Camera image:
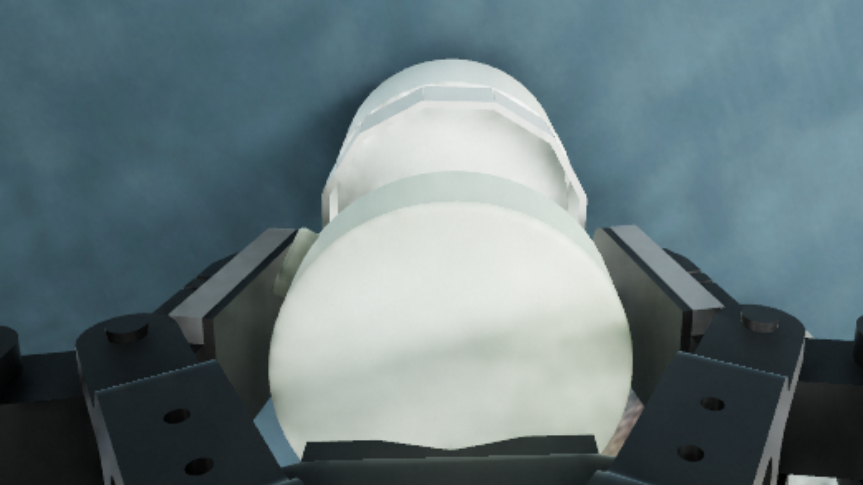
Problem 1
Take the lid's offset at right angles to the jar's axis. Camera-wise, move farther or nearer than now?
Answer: Nearer

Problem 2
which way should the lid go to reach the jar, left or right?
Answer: right
